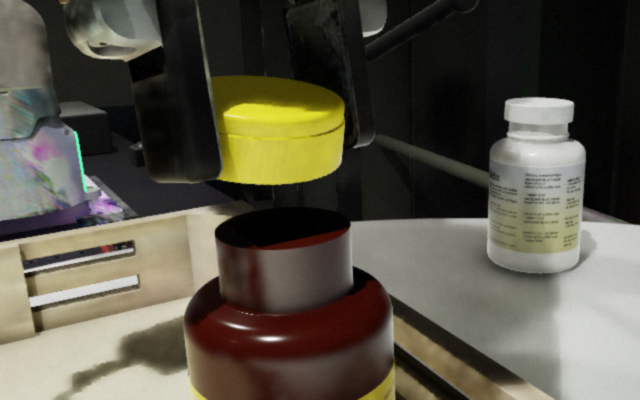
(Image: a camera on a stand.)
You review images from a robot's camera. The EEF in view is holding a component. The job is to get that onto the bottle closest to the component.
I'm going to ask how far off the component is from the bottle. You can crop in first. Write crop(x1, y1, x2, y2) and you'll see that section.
crop(90, 10, 400, 320)
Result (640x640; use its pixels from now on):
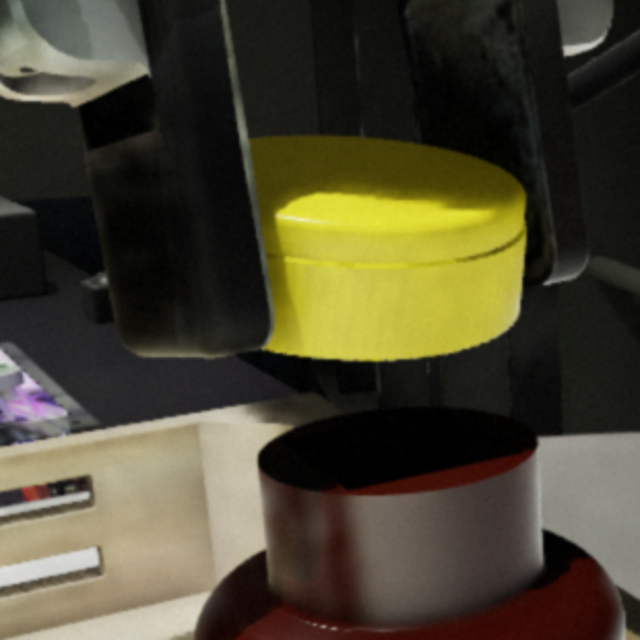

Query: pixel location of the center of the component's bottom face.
(346, 295)

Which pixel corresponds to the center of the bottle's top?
(398, 446)

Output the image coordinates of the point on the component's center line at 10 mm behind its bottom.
(350, 211)

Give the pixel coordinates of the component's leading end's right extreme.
(517, 303)

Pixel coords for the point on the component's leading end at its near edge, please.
(345, 361)

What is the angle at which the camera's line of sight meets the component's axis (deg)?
71

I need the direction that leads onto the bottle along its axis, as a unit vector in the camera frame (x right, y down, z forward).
[0.05, 0.96, 0.27]

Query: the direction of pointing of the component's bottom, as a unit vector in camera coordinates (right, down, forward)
[-0.08, 0.92, 0.39]

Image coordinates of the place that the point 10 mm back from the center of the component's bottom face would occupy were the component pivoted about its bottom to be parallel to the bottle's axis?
(340, 209)

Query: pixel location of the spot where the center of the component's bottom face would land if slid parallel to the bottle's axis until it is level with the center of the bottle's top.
(357, 431)

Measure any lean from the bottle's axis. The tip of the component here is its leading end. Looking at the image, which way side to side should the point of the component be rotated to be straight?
Right

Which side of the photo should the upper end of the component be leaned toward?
The left.

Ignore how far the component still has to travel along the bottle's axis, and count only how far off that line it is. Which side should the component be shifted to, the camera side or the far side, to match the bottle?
The camera side, 6.9 mm.

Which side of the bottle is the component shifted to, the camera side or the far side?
The far side, 6.9 mm.

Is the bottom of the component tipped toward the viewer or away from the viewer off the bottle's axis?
Away
